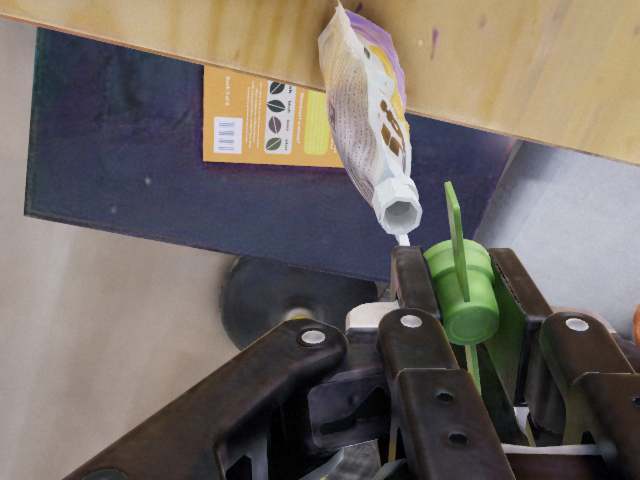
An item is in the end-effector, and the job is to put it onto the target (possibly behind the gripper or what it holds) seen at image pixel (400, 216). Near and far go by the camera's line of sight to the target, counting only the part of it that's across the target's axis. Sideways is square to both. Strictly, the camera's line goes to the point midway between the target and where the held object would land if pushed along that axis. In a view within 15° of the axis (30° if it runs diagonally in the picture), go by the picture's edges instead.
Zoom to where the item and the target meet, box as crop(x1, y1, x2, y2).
crop(320, 120, 560, 360)
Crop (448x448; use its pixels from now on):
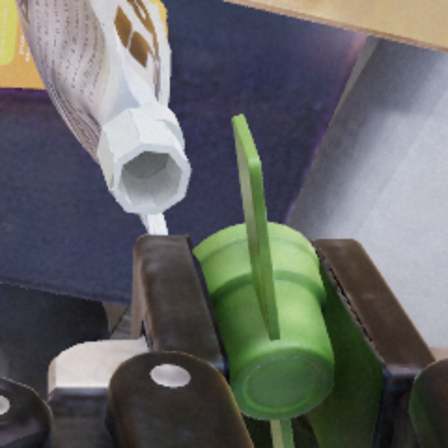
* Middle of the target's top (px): [149, 179]
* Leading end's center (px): [247, 274]
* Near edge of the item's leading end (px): [226, 225]
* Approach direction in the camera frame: [-0.08, -0.50, 0.86]
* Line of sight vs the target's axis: 30.1°
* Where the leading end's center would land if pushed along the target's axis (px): [200, 173]

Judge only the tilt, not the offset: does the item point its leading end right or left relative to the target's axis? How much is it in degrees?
4.0° right

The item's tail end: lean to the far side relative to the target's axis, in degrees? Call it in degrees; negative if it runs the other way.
8.4

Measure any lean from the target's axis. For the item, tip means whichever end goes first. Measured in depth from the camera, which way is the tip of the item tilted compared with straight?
Toward the camera
